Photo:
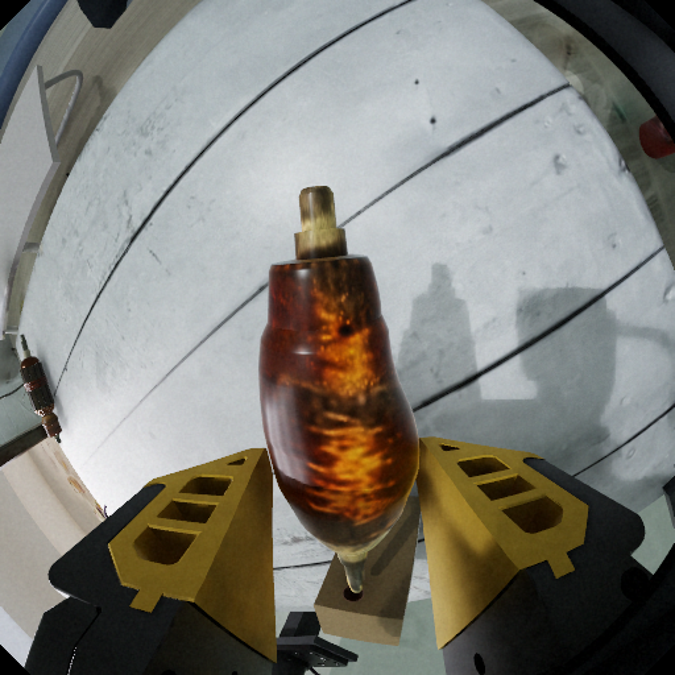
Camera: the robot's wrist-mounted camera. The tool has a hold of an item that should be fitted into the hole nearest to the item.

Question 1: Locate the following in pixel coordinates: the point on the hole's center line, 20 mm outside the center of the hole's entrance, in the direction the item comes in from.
[350, 572]
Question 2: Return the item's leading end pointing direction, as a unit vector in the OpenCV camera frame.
[0.10, 0.95, 0.30]
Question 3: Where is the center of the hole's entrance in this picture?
[353, 593]
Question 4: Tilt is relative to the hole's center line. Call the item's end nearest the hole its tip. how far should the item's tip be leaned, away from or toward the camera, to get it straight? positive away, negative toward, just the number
-3°
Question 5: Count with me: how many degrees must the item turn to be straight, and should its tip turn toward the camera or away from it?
3 degrees, toward the camera.
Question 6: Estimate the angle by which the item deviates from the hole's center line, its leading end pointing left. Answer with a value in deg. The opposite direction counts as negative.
-1
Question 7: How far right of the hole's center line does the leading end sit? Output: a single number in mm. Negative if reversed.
1.9
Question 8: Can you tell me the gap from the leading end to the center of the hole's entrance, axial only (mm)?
4.6 mm
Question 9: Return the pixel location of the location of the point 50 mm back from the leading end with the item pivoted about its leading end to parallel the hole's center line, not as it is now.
[350, 520]
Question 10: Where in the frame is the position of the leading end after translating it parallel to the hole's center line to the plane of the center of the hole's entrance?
[357, 592]
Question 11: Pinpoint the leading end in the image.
[356, 588]
